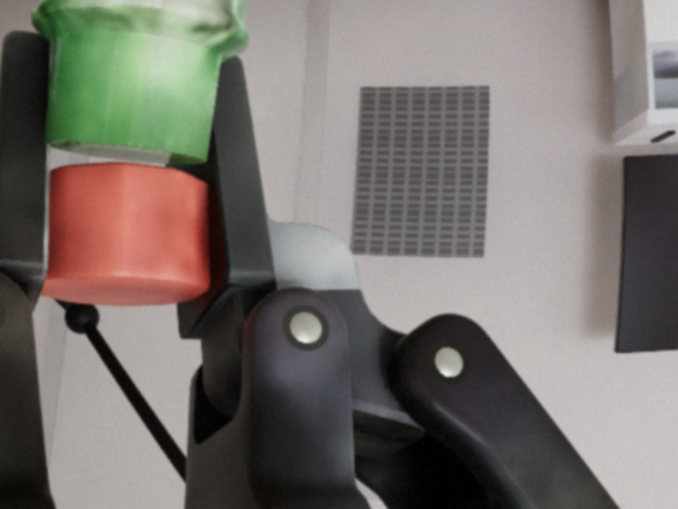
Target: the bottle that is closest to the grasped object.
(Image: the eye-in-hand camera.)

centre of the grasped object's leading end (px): (119,188)
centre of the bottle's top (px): (125,154)
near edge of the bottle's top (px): (126,146)
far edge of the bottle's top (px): (124,161)
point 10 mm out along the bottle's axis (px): (115,233)
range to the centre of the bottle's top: 10.3 cm
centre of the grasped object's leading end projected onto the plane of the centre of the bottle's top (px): (122,160)

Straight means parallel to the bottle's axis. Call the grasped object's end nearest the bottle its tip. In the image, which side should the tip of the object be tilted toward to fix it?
Right

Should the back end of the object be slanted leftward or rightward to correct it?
It should be slanted leftward.

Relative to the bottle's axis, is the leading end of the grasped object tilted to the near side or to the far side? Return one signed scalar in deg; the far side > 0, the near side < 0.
14

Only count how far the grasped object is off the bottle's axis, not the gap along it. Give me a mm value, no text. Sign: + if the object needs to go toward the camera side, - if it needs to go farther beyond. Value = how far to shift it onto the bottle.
8.8

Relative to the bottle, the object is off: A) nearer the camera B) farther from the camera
B
